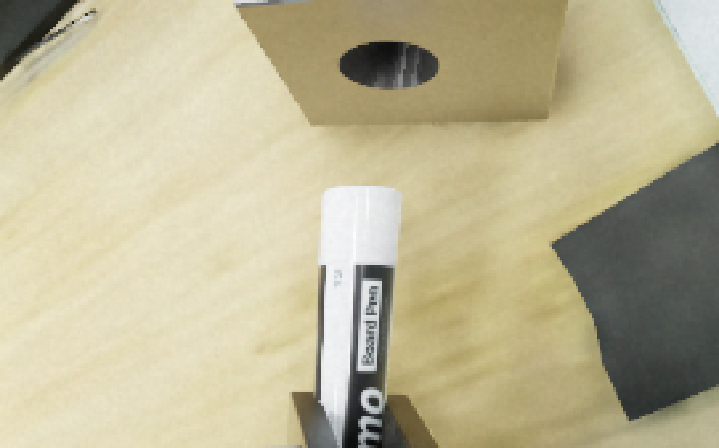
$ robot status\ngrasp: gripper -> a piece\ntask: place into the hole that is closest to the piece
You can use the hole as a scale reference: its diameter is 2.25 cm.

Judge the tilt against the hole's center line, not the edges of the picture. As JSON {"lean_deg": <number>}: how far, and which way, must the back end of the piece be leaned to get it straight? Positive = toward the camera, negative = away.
{"lean_deg": 6}
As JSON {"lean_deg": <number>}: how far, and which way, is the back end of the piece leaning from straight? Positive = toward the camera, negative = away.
{"lean_deg": -6}
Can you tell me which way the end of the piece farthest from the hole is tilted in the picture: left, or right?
Right
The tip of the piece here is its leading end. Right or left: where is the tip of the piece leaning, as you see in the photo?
left
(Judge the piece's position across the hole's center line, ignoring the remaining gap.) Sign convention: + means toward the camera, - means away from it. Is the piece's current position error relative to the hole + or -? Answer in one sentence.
The error is -.
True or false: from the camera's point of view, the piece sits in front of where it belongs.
False
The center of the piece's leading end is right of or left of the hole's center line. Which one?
left
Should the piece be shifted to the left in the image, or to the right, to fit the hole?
It should be shifted to the right.
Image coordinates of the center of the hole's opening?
(388, 66)
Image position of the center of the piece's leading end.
(361, 192)
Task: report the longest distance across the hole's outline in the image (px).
101 px
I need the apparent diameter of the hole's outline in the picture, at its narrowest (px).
48 px
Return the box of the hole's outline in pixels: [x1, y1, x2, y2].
[338, 41, 439, 89]
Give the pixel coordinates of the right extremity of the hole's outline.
(438, 69)
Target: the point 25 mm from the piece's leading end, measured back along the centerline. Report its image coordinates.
(355, 300)
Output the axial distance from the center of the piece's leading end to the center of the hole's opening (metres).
0.028 m
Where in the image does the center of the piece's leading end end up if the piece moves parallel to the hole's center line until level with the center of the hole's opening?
(377, 71)
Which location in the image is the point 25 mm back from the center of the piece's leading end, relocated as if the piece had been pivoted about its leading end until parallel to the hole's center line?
(347, 298)
